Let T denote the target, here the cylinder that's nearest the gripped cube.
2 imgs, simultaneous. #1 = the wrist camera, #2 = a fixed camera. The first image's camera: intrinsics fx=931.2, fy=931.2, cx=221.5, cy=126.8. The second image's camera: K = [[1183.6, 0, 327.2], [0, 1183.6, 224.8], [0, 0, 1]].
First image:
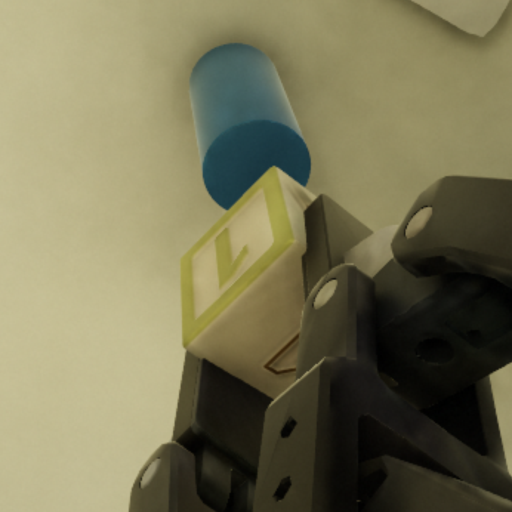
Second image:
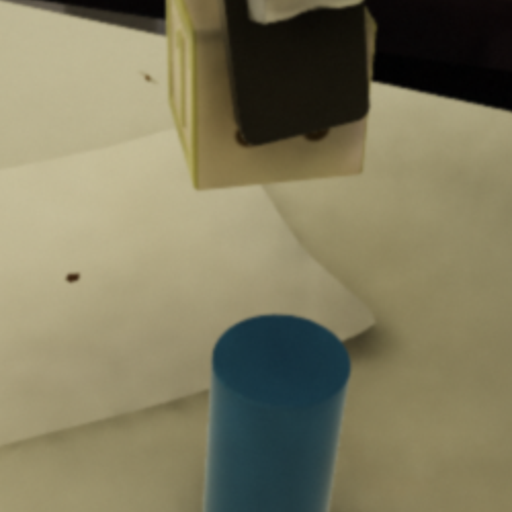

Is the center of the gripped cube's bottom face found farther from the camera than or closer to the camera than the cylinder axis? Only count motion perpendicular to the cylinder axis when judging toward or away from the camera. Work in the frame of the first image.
closer
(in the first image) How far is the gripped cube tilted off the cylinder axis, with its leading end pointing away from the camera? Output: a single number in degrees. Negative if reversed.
1
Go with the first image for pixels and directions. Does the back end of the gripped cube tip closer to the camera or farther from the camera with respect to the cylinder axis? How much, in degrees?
1° closer
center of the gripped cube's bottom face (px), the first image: [279, 251]
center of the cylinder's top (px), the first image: [257, 170]
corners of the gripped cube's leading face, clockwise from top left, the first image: [271, 160], [379, 242], [286, 333], [177, 259]
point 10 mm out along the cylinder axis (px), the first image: [262, 188]
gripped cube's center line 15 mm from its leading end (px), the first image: [289, 292]
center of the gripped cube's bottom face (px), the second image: [262, 139]
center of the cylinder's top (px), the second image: [281, 358]
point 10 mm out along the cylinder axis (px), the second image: [285, 321]
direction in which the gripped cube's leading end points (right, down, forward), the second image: [-0.08, 0.80, 0.60]
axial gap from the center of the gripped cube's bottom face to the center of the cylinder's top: 51.0 mm
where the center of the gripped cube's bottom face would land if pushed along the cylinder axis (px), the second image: [245, 347]
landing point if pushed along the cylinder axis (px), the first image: [249, 144]
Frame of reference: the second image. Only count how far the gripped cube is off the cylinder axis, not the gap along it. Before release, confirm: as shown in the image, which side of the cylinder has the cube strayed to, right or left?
Left
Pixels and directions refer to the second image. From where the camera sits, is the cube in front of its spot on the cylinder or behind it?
behind
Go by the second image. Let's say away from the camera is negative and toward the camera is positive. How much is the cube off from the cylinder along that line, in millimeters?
-2.3 mm
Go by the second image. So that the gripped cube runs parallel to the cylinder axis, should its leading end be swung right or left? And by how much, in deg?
1° left
